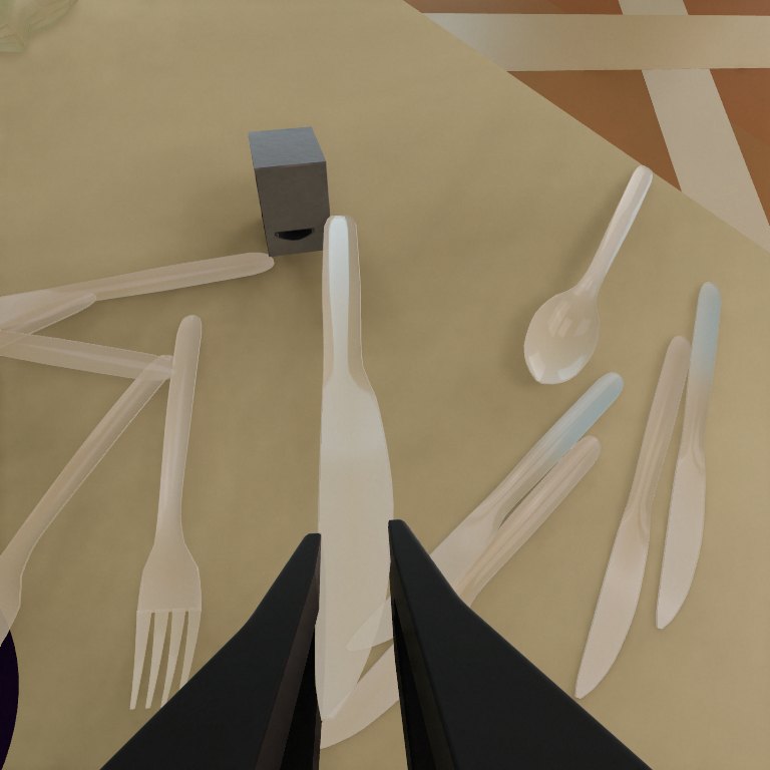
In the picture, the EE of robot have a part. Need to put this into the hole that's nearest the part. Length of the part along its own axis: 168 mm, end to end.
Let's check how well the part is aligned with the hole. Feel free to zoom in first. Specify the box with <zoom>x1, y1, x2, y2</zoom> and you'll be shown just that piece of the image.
<zoom>210, 90, 430, 310</zoom>
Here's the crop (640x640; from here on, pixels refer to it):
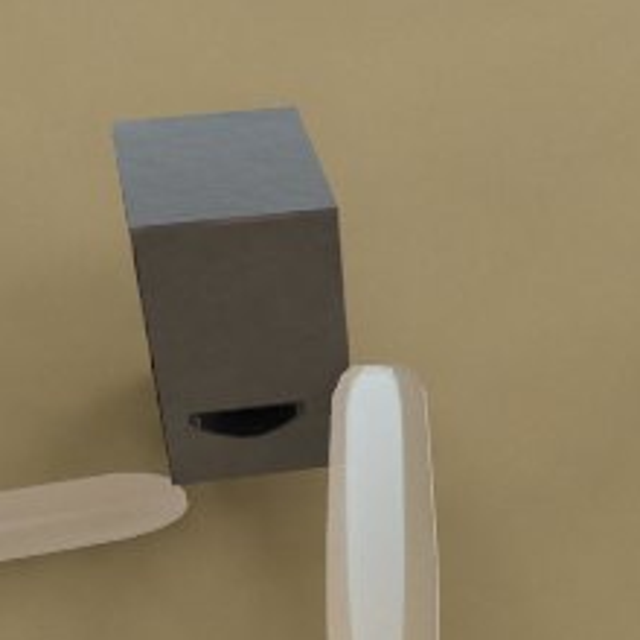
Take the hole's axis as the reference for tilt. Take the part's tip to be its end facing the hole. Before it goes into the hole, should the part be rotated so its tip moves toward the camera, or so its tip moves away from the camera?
It should be rotated so its tip moves toward the camera.
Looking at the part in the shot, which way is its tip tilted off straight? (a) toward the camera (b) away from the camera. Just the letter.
b
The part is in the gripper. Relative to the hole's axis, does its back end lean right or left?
Left
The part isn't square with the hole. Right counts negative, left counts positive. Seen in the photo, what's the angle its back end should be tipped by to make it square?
-9°
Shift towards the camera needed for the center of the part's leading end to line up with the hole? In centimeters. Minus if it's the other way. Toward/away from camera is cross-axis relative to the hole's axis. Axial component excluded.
-0.3
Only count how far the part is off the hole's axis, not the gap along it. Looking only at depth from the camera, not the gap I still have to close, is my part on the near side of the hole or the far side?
It's on the near side.
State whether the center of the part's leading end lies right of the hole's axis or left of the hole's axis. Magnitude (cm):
1.8 cm right
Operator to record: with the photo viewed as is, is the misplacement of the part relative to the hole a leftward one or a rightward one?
Rightward
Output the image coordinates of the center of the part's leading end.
(378, 366)
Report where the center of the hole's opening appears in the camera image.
(248, 422)
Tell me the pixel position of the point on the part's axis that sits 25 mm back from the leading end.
(382, 465)
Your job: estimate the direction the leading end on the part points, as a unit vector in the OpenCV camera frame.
[-0.08, -0.69, 0.72]
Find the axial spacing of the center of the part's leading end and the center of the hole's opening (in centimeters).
0.1
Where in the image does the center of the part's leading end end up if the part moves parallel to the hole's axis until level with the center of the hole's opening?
(377, 362)
